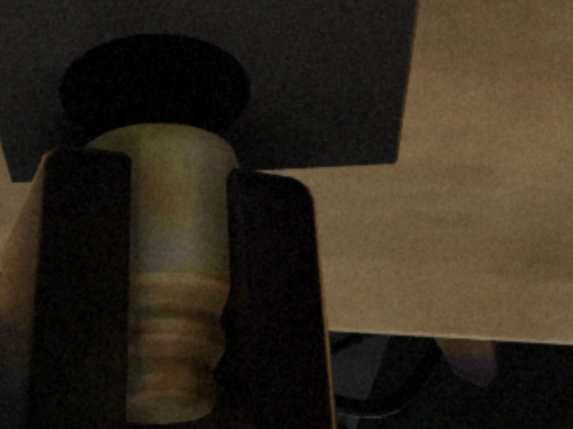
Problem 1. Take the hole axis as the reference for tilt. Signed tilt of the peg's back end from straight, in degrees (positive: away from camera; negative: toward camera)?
+7.9°

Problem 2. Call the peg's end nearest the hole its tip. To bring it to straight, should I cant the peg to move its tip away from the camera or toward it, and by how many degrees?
Tip away from the camera, 7.9°

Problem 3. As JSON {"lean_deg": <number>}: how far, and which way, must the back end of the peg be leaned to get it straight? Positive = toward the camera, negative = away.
{"lean_deg": 7.9}

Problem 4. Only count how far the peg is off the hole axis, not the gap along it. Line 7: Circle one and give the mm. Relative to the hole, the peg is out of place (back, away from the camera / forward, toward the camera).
Back, away from the camera, 4.6 mm
